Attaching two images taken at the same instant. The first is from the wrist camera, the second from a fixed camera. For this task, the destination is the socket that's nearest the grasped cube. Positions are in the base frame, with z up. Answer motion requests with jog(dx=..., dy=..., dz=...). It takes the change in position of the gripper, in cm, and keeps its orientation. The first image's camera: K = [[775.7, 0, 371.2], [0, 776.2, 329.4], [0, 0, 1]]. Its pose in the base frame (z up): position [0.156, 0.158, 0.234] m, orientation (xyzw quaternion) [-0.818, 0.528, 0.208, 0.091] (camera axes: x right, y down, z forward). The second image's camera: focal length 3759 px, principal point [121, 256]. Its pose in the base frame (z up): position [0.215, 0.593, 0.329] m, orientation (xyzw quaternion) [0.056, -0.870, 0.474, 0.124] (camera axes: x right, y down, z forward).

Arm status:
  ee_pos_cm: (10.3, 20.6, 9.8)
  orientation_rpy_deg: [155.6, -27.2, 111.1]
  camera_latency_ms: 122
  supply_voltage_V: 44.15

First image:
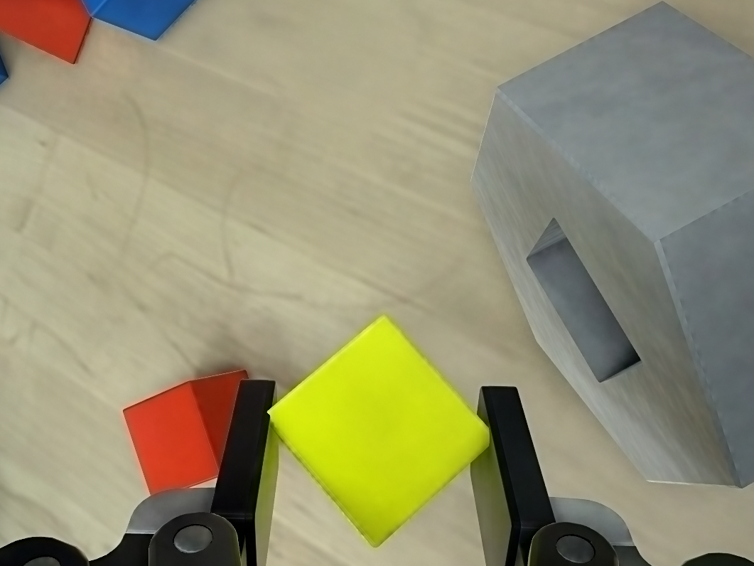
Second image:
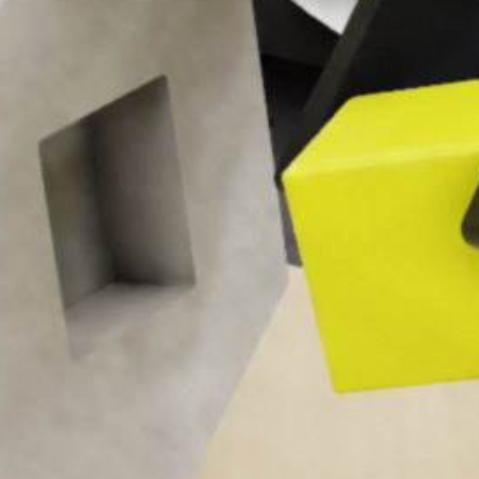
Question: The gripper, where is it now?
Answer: (10.3, 20.6, 9.8)
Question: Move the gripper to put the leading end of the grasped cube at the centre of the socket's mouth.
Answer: jog(dx=2.5, dy=-1.7, dz=-1.3)
